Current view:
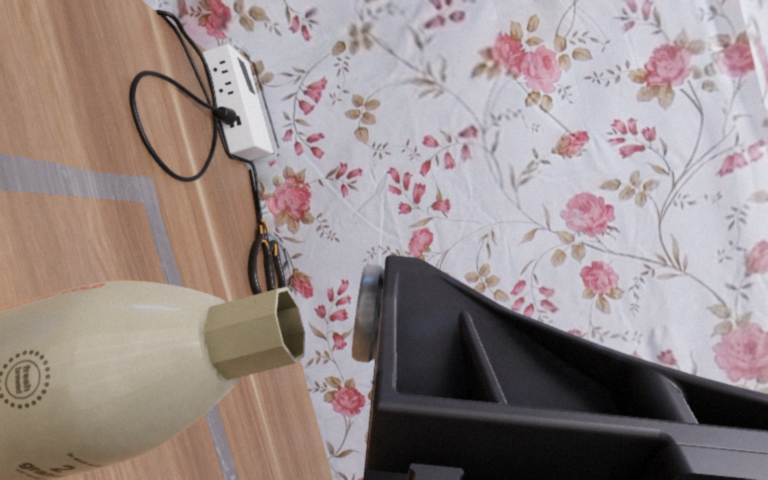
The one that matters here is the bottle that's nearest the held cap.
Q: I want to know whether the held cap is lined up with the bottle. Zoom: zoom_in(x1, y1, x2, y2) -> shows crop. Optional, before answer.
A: zoom_in(230, 220, 420, 410)
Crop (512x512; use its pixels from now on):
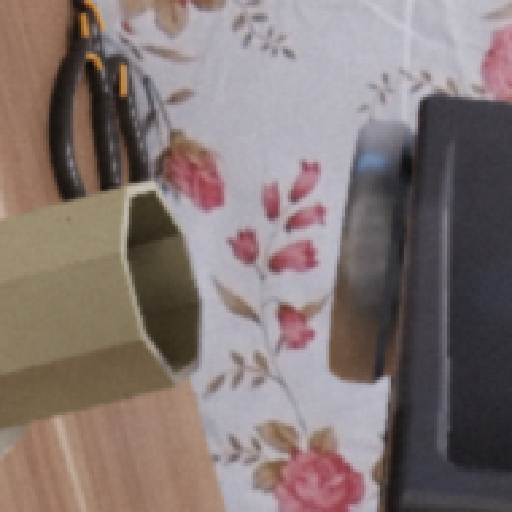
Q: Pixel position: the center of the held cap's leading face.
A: (345, 246)
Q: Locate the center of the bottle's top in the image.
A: (164, 279)
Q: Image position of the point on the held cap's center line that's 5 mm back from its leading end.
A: (384, 250)
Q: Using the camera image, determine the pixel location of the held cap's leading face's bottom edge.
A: (328, 376)
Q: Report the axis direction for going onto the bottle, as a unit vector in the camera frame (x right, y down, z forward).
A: [-0.96, 0.26, 0.10]
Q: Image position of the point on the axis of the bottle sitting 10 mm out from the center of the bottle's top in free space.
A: (236, 261)
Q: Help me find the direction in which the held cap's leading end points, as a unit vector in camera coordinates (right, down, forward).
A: [-0.99, -0.12, 0.02]
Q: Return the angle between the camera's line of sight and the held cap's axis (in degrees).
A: 87
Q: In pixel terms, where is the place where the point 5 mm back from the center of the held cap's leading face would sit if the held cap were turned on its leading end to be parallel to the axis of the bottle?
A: (383, 236)
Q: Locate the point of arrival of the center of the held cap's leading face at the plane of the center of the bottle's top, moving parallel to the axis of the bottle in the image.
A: (167, 291)
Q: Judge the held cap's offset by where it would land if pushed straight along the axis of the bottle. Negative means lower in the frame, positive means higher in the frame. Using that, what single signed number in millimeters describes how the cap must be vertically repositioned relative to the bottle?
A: +1.6 mm
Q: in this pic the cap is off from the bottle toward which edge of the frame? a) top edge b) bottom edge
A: b
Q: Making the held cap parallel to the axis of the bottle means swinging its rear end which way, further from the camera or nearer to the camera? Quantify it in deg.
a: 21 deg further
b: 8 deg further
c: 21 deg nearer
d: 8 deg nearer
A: d
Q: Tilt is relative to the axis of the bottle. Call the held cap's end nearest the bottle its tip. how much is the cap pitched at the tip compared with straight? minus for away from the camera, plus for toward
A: +8°
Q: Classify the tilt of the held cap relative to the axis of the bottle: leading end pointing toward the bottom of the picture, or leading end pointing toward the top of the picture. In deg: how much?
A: 22 deg up
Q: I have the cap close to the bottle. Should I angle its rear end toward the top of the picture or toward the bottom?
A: Top
